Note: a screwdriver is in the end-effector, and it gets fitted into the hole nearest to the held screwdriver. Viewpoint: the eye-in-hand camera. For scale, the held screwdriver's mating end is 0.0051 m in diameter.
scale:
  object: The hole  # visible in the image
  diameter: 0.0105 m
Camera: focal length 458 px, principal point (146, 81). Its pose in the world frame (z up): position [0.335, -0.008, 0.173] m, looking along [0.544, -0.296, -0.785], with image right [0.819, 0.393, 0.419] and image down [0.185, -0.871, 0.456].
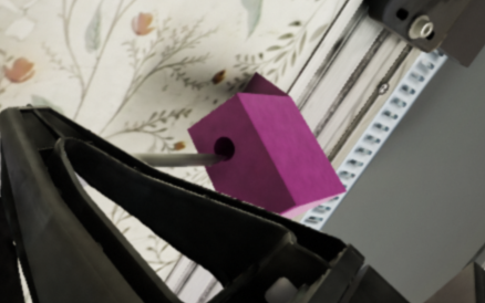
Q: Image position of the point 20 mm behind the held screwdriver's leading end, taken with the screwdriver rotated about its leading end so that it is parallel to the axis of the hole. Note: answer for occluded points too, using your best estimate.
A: (191, 163)
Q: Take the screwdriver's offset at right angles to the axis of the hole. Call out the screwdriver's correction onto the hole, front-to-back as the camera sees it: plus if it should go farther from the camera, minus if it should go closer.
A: +6 mm
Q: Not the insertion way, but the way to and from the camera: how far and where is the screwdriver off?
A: 6 mm too close to the camera
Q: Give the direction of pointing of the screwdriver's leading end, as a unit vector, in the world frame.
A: [0.97, -0.06, -0.24]
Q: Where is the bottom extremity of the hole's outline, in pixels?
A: (225, 161)
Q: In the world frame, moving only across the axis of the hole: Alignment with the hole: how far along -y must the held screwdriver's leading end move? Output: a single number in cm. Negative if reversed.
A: 0.1
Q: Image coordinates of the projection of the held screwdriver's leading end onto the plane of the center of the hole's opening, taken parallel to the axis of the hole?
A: (237, 158)
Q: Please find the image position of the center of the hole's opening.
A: (224, 148)
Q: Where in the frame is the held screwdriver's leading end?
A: (222, 159)
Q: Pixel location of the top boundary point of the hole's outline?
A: (222, 136)
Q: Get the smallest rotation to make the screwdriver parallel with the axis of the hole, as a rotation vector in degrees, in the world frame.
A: [1, 1, 3]
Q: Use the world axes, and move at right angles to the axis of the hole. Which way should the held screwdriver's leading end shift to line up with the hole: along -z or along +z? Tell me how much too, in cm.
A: 0.7 cm -z
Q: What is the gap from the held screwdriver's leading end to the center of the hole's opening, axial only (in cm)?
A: 1.1
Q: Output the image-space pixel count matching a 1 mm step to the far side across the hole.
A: 2.0
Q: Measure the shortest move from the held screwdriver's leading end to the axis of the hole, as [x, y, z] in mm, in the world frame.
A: [-1.9, -0.6, -7.1]
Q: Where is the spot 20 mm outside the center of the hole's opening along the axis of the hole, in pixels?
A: (195, 151)
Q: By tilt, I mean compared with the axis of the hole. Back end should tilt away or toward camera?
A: away
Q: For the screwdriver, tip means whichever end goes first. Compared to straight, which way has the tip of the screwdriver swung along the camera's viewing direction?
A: Away from the camera
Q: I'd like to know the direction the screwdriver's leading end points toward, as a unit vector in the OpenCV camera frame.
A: [0.67, 0.12, 0.74]
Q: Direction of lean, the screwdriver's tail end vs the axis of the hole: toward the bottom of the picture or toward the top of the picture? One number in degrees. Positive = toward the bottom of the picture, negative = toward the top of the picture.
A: -3
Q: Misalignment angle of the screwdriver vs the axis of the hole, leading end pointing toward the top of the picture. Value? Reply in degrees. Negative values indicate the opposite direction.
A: -3
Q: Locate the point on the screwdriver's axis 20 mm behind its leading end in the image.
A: (192, 160)
